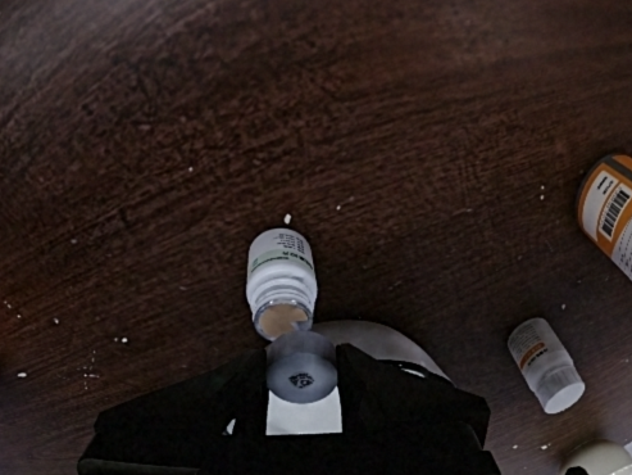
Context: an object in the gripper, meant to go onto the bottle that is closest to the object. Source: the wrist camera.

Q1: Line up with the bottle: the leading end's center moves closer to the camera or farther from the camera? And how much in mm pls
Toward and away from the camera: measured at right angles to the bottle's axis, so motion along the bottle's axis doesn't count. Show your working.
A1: Leading end at [301, 357], bottle at [283, 322]
Gap along the axis ≈ 13.2 mm
Pushed straight on, it lands at [299, 332]
Its miss has a component of 10.9 px farther from the camera
Scale that way ≈ 1.89 px/mm
Offset = 10.9 / 1.89 = 5.8 mm
Answer: 5.8 mm closer

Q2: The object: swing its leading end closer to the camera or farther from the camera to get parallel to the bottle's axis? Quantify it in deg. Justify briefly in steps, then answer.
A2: If it were straight, the object would be seen about 48° from end-on
It's seen about 41° from end-on
Its back end leans 48 - 41 = 7° closer to the camera, so its leading end points farther from the camera
Answer: 7° closer

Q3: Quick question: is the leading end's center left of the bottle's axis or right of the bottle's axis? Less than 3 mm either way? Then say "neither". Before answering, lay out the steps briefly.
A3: Leading end at [301, 357], bottle at [283, 322]
Gap along the axis ≈ 13.2 mm
Pushed straight on, it lands at [299, 332]
Its miss has a component of 15.3 px right
Scale that way ≈ 2.61 px/mm
Offset = 15.3 / 2.61 = 5.9 mm
Answer: Right

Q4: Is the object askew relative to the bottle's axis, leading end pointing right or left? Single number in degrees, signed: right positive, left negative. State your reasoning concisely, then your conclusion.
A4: Leading end at [301, 357]
10 mm back along its center line: [301, 376]
If it were straight, that would be at [303, 378]
The difference has a component of 2.0 px left
At about 2.9 px/mm, that's 2.0 / 2.9 = 0.7 mm
Its back end leans asin(0.7 / 10) = 4° that way, so its leading end points right
Answer: 4
